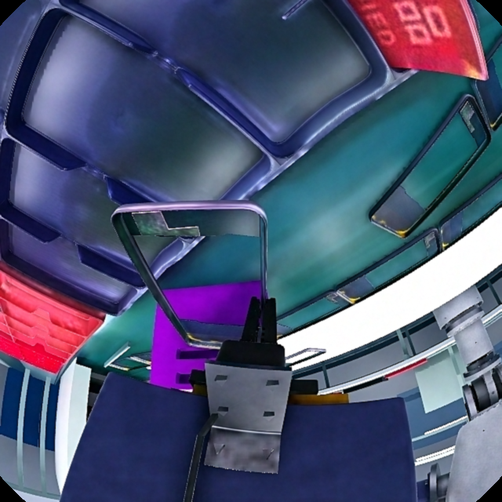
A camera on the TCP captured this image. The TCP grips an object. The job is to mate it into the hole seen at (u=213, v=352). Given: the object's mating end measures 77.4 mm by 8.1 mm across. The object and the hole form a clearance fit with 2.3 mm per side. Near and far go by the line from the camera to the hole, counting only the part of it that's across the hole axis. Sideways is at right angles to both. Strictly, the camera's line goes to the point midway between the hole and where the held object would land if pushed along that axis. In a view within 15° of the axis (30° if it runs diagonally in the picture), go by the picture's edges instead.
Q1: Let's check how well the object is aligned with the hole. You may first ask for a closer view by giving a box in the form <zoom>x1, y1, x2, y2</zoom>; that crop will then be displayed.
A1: <zoom>90, 170, 360, 440</zoom>
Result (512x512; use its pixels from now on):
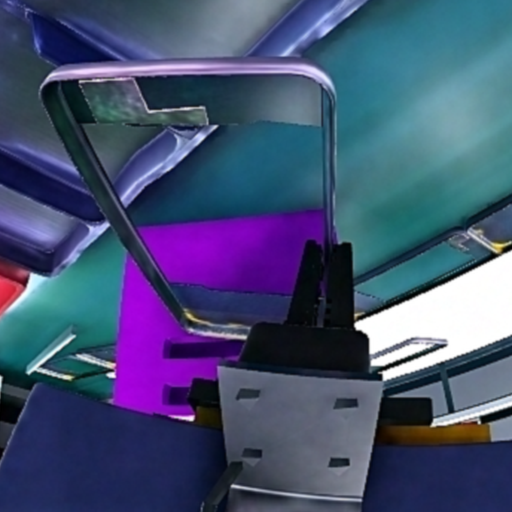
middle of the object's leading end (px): [256, 335]
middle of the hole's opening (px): [234, 345]
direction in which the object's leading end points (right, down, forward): [0.04, 0.69, 0.72]
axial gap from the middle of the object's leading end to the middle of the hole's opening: 9 mm
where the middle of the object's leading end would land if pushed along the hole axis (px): [259, 339]

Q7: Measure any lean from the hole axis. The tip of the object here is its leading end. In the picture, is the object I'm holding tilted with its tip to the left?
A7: Yes

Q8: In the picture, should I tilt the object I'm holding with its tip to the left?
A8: No

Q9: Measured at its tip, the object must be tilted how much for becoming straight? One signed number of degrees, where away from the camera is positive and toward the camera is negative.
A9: +2°

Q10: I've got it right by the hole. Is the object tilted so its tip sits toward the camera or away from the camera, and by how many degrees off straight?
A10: Tip toward the camera, 2°

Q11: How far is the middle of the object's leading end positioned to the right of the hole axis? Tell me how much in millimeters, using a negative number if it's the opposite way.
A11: 13

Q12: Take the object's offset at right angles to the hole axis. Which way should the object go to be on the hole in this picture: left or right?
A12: left

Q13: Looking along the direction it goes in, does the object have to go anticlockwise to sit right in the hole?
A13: Yes
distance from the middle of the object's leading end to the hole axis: 14 mm
